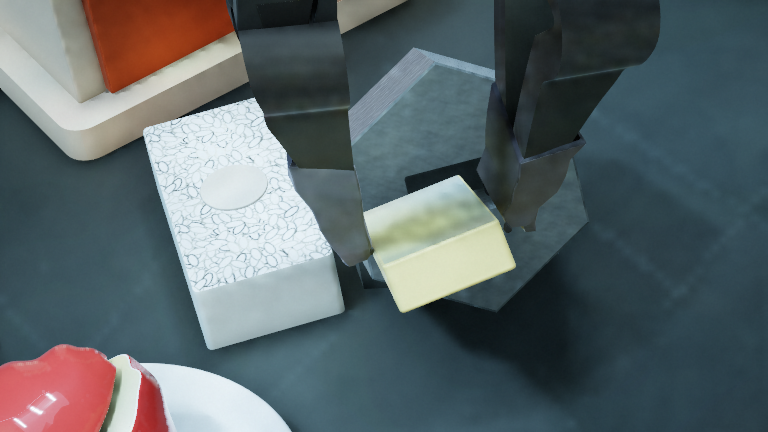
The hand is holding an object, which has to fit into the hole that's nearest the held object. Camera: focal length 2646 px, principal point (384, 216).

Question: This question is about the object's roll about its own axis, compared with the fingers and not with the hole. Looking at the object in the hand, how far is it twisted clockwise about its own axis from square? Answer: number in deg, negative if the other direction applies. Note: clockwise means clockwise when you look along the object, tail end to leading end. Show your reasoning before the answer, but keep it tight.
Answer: Across its leading end, its midline runs from (365, 236) to (467, 195)
Square in the fingers, that would run from (362, 223) to (470, 208)
So it's rolled about 14° counterclockwise
Answer: -14
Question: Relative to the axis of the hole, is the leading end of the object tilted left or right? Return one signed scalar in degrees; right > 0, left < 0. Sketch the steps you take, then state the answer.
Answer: Leading end at (416, 215)
50 mm back along its center line: (437, 247)
If it were straight, that would be at (440, 246)
The difference has a component of 3.5 px left
At about 4.67 px/mm, that's 3.5 / 4.67 = 0.7 mm
Its tail end leans asin(0.7 / 50) = 1° that way, so its leading end points right
Answer: 1
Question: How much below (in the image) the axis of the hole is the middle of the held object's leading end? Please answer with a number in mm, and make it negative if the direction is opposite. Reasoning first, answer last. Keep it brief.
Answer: Leading end at (416, 215), hole at (466, 188)
Gap along the axis ≈ 11.4 mm
Pushed straight in, it lands at (411, 209)
Its miss has a component of 20.3 px down in the image
Scale that way ≈ 4.2 px/mm
Offset = 20.3 / 4.2 = 4.8 mm
Answer: 4.8
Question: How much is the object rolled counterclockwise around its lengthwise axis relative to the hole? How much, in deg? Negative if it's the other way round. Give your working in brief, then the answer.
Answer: Across its leading end, its midline runs from (365, 236) to (467, 195)
Matched to the hole, that would run from (363, 229) to (469, 201)
So it's rolled about 7° counterclockwise
Answer: 7
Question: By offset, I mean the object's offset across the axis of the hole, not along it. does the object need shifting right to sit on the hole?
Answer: yes
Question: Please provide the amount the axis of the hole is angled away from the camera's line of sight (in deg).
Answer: 10°
